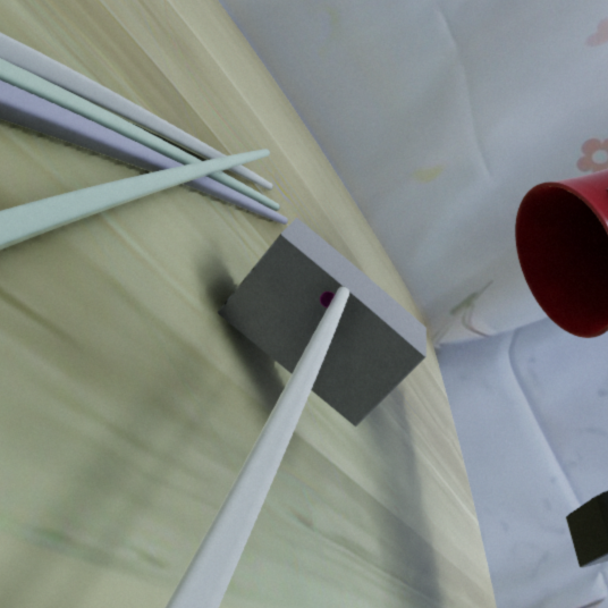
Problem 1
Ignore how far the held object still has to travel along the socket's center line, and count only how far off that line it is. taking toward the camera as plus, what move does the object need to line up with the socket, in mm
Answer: -6.7 mm

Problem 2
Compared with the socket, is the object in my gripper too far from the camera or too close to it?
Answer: It's too close to the camera.

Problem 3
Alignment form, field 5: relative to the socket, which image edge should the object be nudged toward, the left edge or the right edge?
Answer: Left edge

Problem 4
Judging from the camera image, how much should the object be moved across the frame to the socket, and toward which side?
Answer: 3.7 mm toward the left
